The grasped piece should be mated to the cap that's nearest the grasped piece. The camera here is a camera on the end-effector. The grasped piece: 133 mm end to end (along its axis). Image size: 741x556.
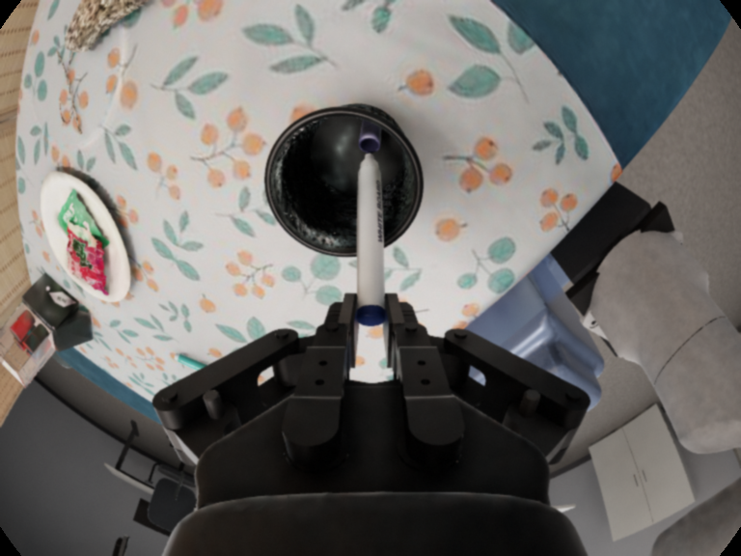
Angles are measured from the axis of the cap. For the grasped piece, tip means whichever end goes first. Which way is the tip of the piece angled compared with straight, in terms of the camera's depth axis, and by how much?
Away from the camera, 9°
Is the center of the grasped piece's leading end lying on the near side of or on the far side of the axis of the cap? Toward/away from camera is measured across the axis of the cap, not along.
far side
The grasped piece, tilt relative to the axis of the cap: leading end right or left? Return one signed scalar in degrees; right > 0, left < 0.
-4
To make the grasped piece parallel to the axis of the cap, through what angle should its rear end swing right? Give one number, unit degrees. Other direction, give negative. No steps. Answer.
-4
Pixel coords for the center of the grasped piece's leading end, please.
[369, 152]
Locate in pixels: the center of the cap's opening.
[369, 145]
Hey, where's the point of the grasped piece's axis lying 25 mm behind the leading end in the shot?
[369, 173]
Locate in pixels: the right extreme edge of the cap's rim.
[378, 146]
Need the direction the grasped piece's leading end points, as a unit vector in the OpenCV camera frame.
[-0.01, -0.86, 0.52]
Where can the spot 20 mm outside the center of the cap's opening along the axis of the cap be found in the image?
[367, 164]
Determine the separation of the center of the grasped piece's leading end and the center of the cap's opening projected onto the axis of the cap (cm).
0.36
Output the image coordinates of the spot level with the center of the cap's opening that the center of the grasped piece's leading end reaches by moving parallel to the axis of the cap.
[369, 148]
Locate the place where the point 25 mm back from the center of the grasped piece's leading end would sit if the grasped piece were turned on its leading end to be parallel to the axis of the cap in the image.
[366, 176]
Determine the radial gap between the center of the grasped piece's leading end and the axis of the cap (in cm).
0.34
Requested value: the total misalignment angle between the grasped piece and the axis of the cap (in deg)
10
